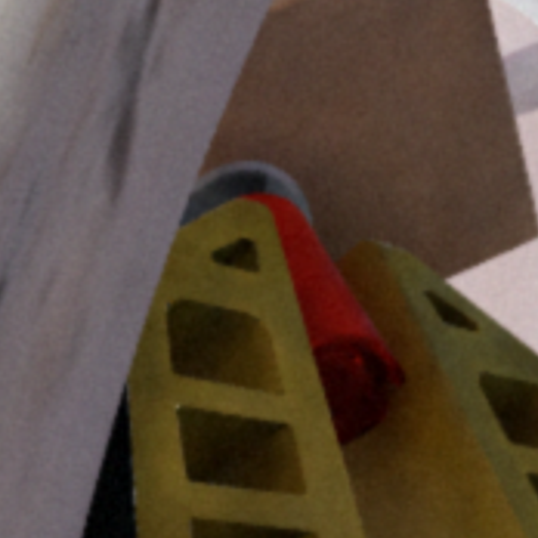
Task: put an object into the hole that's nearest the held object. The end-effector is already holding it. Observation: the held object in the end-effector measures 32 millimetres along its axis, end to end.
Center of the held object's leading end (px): x=253, y=245
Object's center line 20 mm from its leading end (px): x=296, y=330
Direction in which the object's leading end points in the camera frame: [-0.30, -0.38, 0.88]
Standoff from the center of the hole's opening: 10.1 mm
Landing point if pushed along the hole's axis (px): x=235, y=216
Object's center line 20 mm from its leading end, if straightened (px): x=298, y=315
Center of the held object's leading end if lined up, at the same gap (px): x=259, y=258

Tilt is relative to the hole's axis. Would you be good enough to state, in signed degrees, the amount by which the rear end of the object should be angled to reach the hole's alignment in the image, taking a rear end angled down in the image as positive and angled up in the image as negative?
-5°

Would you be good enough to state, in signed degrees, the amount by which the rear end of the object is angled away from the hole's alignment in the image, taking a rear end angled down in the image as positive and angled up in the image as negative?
+5°

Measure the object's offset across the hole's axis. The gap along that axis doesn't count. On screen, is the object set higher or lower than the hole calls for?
higher

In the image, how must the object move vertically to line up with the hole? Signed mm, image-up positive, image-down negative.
-2.1 mm
